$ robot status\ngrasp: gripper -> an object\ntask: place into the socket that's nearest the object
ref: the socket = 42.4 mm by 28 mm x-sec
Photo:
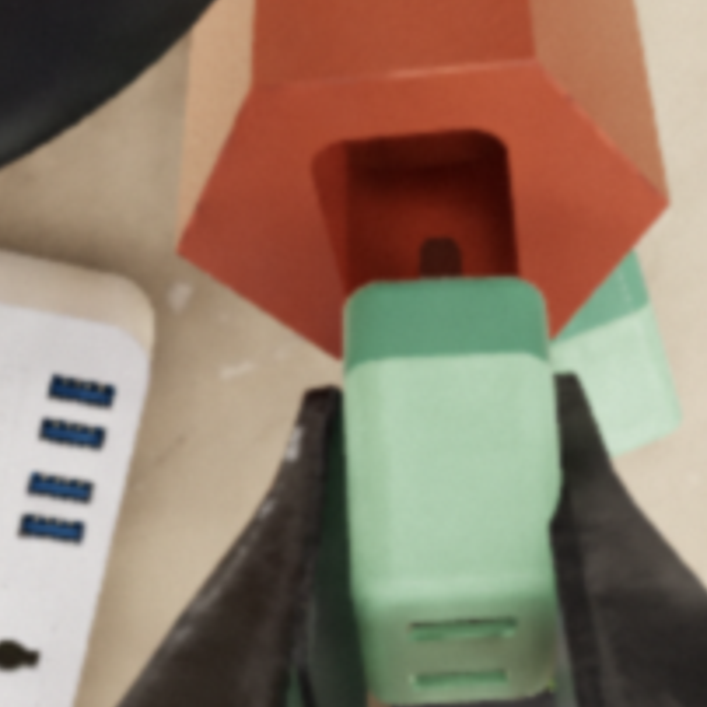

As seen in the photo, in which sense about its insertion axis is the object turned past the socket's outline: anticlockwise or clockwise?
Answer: clockwise
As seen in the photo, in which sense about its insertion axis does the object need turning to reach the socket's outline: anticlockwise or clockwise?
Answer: anticlockwise
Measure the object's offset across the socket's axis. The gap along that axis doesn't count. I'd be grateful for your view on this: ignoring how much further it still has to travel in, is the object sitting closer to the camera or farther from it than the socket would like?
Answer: farther
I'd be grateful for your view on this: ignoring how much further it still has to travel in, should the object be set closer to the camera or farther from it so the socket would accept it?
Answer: closer
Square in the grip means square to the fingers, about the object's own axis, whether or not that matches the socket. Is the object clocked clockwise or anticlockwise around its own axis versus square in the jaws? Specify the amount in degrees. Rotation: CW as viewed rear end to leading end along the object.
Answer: Clockwise, 5°
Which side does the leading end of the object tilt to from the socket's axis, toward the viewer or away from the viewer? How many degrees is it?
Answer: Toward, 1°
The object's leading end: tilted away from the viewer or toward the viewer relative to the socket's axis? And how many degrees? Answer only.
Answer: Toward, 1°
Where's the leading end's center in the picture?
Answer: (439, 265)
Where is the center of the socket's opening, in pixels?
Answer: (422, 231)
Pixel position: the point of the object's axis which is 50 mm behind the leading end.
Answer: (456, 570)
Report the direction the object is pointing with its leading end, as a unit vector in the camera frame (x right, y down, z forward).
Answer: [-0.08, -0.84, 0.53]
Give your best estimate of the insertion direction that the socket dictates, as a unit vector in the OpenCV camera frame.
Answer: [-0.07, -0.83, 0.55]
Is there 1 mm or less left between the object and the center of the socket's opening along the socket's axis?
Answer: No
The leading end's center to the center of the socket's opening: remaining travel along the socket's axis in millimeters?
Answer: 3.9 mm
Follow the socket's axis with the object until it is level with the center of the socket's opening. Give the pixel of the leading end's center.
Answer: (438, 245)
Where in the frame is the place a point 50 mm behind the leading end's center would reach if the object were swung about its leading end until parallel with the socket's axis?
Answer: (455, 567)
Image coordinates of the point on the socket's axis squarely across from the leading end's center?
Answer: (423, 252)
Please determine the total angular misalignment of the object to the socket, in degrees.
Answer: 1°
